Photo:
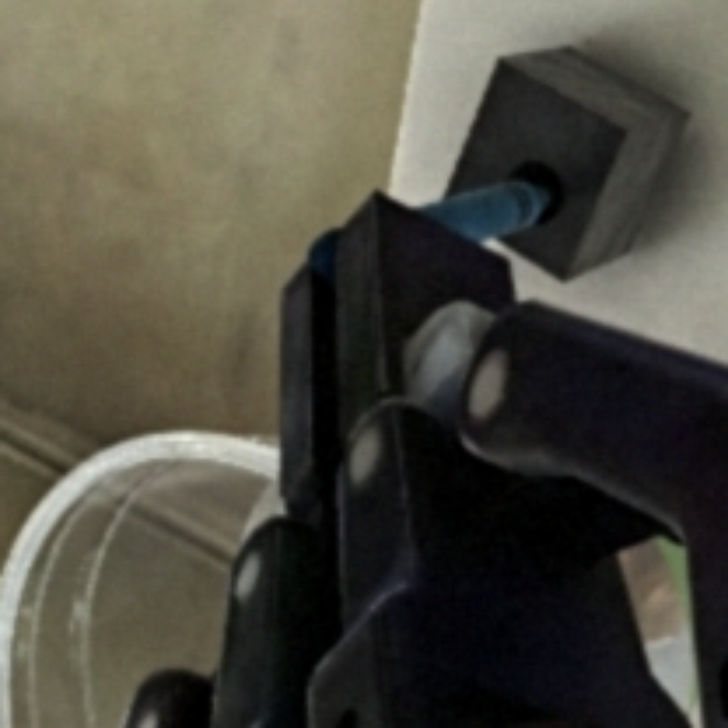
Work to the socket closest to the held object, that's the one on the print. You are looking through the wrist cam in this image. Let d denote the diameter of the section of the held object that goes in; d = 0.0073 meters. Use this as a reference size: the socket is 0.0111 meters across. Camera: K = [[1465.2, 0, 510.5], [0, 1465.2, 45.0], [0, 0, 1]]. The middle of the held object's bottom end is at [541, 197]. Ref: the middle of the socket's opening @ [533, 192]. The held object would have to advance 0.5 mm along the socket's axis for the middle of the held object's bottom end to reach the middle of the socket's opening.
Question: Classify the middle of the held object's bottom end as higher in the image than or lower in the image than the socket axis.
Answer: lower

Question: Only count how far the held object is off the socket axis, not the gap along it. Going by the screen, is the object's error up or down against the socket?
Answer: The error is down on the screen.

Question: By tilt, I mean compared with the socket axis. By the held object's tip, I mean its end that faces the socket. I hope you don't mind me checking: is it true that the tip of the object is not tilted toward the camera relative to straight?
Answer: Yes

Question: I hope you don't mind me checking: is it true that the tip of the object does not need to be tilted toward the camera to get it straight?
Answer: No

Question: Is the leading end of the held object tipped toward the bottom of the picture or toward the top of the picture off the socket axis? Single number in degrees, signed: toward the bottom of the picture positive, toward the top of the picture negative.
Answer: 0

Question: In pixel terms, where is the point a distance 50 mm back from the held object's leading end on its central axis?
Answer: [430, 232]

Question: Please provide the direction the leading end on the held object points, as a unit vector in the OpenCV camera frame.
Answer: [0.33, 0.00, 0.94]

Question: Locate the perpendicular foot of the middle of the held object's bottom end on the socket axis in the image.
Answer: [532, 193]

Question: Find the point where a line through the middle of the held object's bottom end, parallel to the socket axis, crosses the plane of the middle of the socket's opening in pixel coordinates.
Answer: [542, 196]

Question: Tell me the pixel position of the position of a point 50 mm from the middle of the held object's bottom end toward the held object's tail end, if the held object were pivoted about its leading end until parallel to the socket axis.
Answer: [373, 254]
